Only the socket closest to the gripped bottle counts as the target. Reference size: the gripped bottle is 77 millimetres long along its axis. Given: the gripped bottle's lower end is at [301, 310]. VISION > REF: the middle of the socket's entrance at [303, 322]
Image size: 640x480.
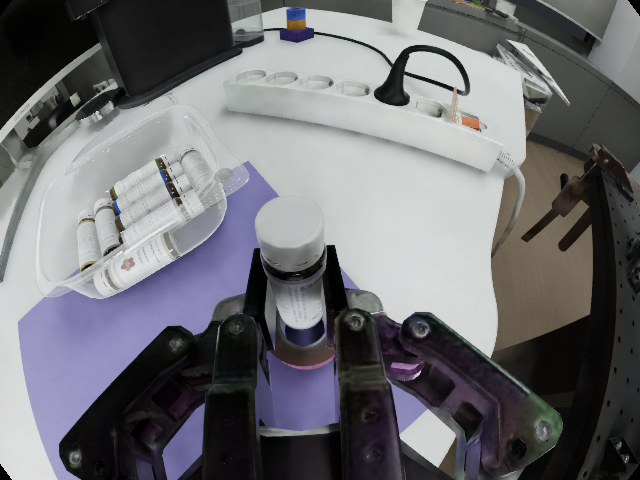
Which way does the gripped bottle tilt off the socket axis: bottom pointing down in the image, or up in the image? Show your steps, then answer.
Bottom at [301, 310]
50 mm back along its center line: [295, 264]
If it were straight, that would be at [294, 274]
The difference has a component of 10.2 px up in the image
At about 2.42 px/mm, that's 10.2 / 2.42 = 4.2 mm
Its upper end leans asin(4.2 / 50) = 5° that way, so its bottom points down in the image
Final answer: down

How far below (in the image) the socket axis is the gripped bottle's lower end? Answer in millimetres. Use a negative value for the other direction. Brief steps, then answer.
Bottom at [301, 310], socket at [303, 322]
Gap along the axis ≈ 9.0 mm
Pushed straight in, it lands at [302, 315]
Its miss has a component of 7.2 px up in the image
Scale that way ≈ 1.68 px/mm
Offset = 7.2 / 1.68 = 4.3 mm
Final answer: -4.3

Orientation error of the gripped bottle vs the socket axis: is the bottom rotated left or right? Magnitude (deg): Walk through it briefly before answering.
Bottom at [301, 310]
50 mm back along its center line: [295, 264]
If it were straight, that would be at [294, 274]
The difference has a component of 0.1 px left
At about 2.65 px/mm, that's 0.1 / 2.65 = 0.0 mm
Its upper end leans asin(0.0 / 50) = 0° that way
Final answer: 0 deg

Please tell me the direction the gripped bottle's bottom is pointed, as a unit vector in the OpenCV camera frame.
[-0.01, 0.58, 0.81]
